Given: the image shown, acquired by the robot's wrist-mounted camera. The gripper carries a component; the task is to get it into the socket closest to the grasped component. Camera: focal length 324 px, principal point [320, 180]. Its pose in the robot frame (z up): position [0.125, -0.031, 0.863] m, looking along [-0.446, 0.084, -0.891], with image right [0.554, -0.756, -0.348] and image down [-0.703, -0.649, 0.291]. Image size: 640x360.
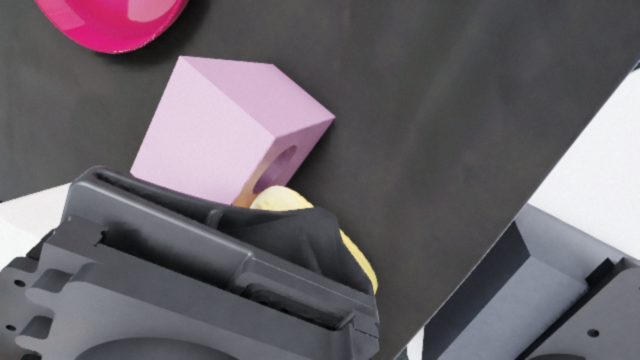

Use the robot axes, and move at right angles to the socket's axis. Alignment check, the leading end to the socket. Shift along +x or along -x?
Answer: +x

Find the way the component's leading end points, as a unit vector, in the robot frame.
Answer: [-0.03, 1.00, 0.01]

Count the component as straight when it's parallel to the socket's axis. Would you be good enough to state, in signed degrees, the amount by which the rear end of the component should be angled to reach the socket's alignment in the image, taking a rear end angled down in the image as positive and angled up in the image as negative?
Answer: +2°

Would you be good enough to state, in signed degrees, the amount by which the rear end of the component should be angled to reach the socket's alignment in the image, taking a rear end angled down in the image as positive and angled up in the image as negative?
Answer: +2°

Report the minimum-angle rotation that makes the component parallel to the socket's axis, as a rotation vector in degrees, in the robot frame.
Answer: [0, 0, -2]
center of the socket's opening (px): [275, 169]
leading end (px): [257, 198]
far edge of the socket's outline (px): [278, 175]
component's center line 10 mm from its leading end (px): [270, 209]
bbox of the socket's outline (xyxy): [252, 144, 296, 194]
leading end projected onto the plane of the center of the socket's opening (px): [253, 195]
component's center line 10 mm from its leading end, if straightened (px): [269, 209]
